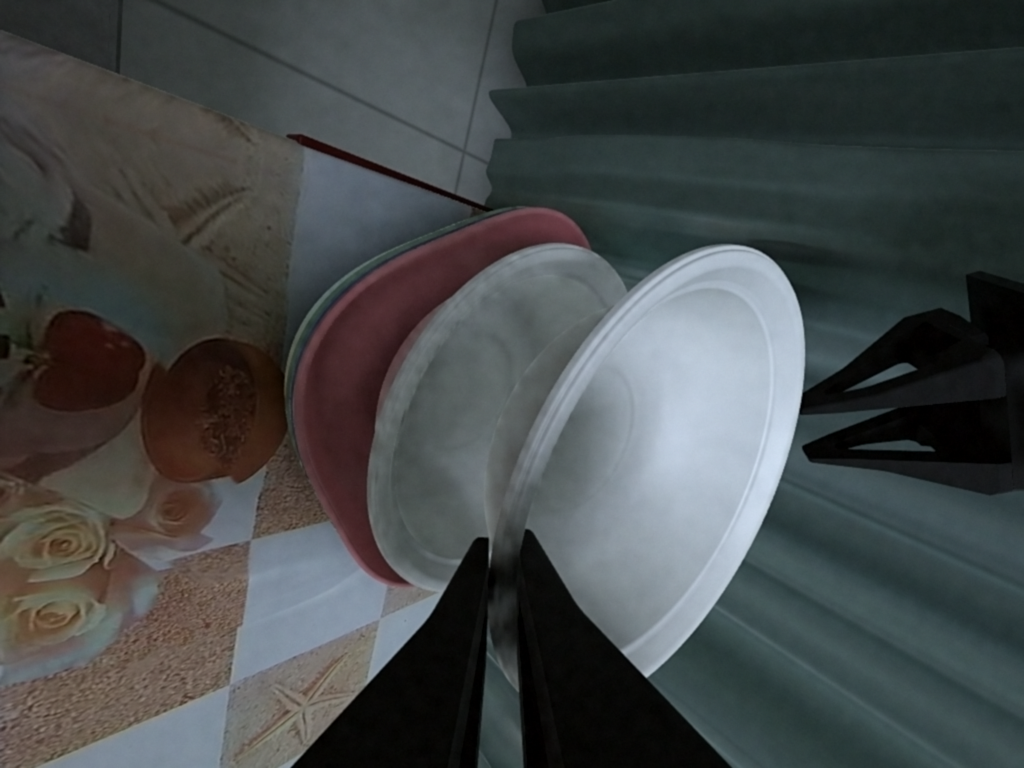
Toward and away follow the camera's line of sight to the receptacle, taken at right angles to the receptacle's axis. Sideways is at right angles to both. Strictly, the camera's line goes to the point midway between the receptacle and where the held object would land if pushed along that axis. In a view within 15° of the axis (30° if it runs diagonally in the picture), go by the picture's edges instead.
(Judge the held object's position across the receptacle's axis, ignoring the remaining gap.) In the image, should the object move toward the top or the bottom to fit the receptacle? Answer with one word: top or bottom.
bottom
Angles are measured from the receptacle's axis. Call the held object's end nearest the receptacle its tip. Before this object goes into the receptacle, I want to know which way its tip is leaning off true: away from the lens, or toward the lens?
Away from the lens
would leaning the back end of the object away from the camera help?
yes
